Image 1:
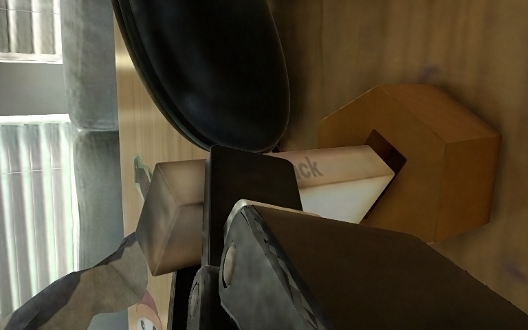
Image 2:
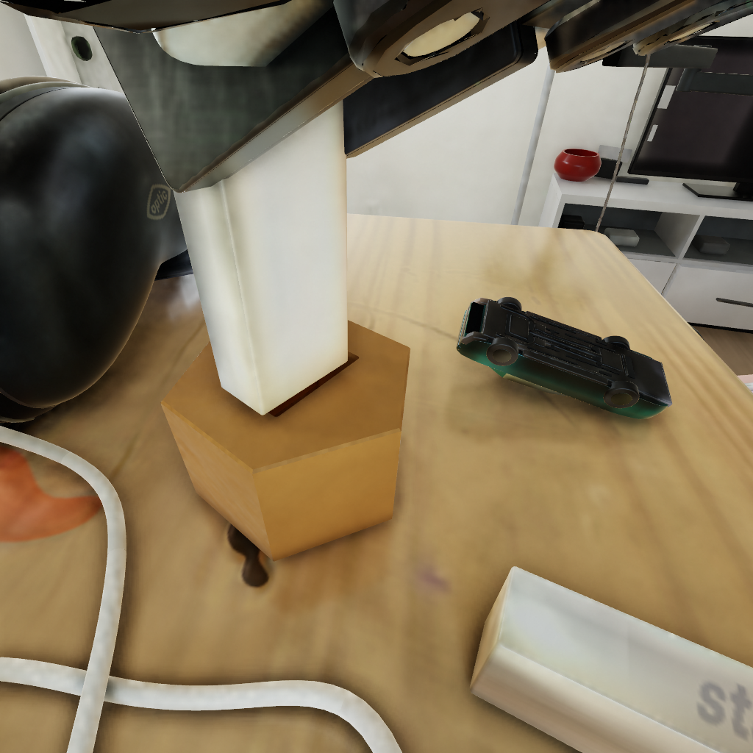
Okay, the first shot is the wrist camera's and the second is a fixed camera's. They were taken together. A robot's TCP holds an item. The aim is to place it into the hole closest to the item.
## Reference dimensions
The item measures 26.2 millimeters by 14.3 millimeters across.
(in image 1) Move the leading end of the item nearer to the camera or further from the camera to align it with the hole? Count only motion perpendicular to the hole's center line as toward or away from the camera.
nearer
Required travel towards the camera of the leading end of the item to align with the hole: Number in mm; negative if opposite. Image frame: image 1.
+2
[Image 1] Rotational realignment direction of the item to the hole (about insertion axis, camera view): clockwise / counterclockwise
counterclockwise
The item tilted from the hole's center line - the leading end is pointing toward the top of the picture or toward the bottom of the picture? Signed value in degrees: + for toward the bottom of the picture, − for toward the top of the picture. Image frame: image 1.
+1
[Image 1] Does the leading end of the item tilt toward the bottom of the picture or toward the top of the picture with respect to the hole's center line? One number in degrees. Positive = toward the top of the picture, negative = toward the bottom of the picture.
-1
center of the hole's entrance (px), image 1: [369, 175]
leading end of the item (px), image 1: [362, 186]
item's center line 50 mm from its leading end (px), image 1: [241, 207]
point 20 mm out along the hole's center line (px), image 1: [327, 183]
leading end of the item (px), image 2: [288, 374]
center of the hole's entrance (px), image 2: [297, 371]
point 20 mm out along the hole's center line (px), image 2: [289, 296]
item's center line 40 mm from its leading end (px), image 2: [266, 189]
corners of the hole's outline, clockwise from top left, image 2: [227, 386], [313, 334], [360, 357], [276, 417]
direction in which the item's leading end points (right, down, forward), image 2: [-0.04, 0.79, 0.61]
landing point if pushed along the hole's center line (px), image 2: [288, 380]
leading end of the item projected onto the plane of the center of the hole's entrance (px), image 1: [366, 186]
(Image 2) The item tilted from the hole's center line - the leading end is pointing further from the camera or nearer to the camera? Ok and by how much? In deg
nearer, 1°
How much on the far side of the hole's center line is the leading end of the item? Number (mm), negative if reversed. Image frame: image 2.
-3
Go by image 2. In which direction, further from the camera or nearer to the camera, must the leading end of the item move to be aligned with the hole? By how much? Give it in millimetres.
further, 3 mm
